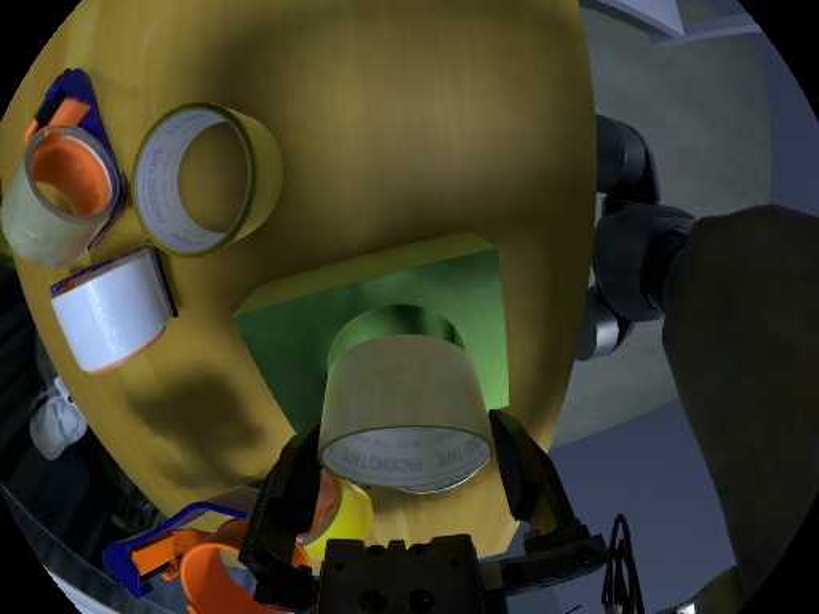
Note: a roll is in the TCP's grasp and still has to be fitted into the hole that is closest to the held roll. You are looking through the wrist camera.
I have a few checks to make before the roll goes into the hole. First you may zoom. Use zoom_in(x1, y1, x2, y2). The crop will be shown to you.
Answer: zoom_in(290, 260, 550, 520)
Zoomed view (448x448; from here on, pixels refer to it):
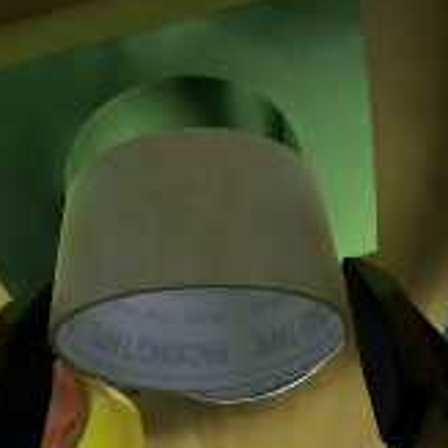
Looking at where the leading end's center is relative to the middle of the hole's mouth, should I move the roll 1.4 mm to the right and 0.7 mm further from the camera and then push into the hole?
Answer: No. That move goes the wrong way. Tilt the roll's rear end 5.5° to the right and 15.3° nearer to the camera, pivoting on its leading end. Shift the roll 1.4 mm to the left and 0.7 mm further from the camera. Then push it straight in.
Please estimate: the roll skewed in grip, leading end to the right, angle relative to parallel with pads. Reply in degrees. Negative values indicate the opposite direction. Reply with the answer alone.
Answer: 0.1
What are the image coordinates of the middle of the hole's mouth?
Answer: [186, 186]
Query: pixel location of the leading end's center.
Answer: [195, 216]
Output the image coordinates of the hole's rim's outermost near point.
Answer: [169, 76]
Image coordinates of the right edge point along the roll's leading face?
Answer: [322, 204]
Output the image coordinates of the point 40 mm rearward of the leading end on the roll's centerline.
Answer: [200, 335]
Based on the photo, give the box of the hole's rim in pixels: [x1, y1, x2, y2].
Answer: [65, 75, 302, 272]
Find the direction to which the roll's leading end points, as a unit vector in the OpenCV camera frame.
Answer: [-0.05, -0.64, 0.76]
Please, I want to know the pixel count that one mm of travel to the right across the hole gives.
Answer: 2.9
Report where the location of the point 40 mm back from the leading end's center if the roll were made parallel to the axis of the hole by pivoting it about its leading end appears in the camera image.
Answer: [211, 313]
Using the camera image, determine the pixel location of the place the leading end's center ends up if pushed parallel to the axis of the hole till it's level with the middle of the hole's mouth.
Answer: [189, 184]
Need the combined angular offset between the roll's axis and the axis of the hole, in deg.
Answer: 16.2°
